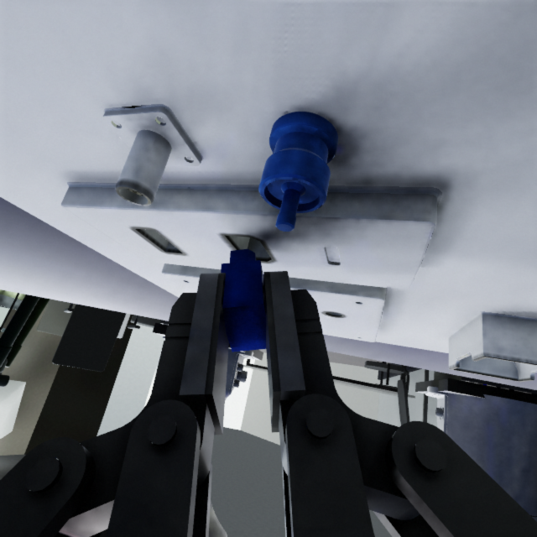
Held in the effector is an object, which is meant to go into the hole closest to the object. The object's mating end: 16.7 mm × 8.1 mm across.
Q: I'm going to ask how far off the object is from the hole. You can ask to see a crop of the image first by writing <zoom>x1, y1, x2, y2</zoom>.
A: <zoom>160, 210, 300, 350</zoom>
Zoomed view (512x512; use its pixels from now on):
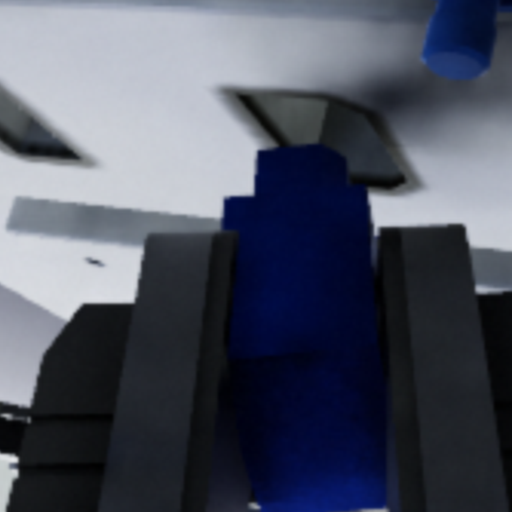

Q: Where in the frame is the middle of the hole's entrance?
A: [329, 146]

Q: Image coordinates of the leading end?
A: [313, 212]

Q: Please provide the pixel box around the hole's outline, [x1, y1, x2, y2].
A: [237, 94, 406, 188]

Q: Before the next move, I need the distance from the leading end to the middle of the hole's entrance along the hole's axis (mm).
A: 6.8 mm

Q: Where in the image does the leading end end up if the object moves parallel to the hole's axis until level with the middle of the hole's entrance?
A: [329, 146]

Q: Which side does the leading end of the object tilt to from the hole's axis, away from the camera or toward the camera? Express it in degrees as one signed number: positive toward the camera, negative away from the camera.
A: -30

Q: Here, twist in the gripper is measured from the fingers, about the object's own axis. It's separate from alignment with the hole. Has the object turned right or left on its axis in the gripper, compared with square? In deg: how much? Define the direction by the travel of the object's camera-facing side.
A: Left, 6°

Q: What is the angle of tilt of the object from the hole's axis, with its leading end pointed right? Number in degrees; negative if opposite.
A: -10

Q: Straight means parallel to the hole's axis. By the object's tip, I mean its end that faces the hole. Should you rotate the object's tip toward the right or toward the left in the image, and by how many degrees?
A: Toward the right, 10°

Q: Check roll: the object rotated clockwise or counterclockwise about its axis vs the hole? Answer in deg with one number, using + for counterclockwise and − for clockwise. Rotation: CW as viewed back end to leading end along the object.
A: -8

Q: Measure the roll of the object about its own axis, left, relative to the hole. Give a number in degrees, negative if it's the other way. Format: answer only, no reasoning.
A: -8

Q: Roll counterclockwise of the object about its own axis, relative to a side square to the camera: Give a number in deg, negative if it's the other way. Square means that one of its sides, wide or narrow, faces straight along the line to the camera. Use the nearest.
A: 8

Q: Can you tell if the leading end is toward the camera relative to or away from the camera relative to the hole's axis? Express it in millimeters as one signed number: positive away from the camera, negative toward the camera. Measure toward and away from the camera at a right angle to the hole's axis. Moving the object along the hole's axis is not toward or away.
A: 0.0
